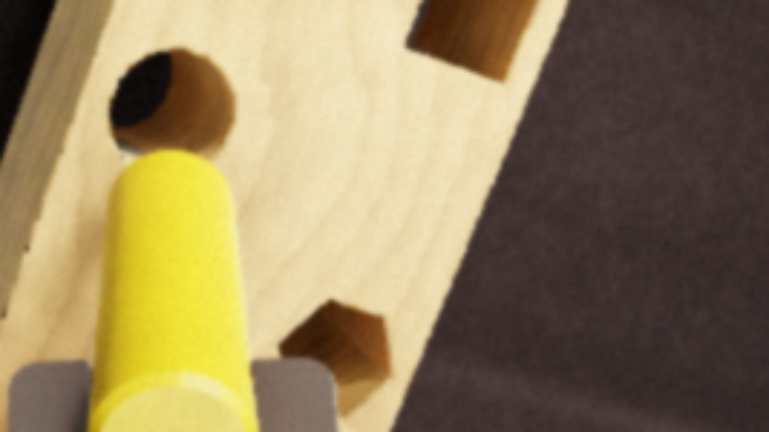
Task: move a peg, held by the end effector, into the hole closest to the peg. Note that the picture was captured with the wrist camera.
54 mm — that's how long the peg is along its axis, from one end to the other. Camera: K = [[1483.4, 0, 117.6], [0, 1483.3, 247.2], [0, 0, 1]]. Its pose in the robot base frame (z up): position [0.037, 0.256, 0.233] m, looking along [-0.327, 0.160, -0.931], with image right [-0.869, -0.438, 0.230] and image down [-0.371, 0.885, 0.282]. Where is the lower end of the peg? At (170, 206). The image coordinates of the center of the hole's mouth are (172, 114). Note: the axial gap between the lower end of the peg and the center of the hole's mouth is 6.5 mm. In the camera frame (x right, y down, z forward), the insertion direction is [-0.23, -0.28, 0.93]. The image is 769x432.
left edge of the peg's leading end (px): (107, 203)
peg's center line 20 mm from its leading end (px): (171, 280)
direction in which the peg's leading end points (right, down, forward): [0.03, -0.43, 0.90]
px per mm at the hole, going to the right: 7.7
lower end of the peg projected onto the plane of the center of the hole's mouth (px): (157, 193)
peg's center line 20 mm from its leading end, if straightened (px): (218, 252)
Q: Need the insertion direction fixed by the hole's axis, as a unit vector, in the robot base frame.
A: [0.00, 0.00, -1.00]
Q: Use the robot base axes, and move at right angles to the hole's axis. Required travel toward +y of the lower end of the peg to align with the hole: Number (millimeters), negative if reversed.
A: -9.9
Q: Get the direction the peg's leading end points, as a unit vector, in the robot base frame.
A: [-0.16, -0.25, -0.95]
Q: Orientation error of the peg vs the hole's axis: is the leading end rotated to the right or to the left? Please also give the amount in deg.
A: 15° right
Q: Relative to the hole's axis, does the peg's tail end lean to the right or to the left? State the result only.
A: left
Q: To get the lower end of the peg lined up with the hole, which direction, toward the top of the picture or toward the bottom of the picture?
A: up
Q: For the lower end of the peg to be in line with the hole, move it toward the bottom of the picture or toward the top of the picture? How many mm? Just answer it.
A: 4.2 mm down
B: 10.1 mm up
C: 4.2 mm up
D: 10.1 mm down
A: B
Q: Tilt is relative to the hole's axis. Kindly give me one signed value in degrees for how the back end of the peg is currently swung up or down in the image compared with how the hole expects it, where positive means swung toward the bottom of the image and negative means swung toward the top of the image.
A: +9°
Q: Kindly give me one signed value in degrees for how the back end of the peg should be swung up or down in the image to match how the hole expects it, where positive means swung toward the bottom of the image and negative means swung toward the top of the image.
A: -9°
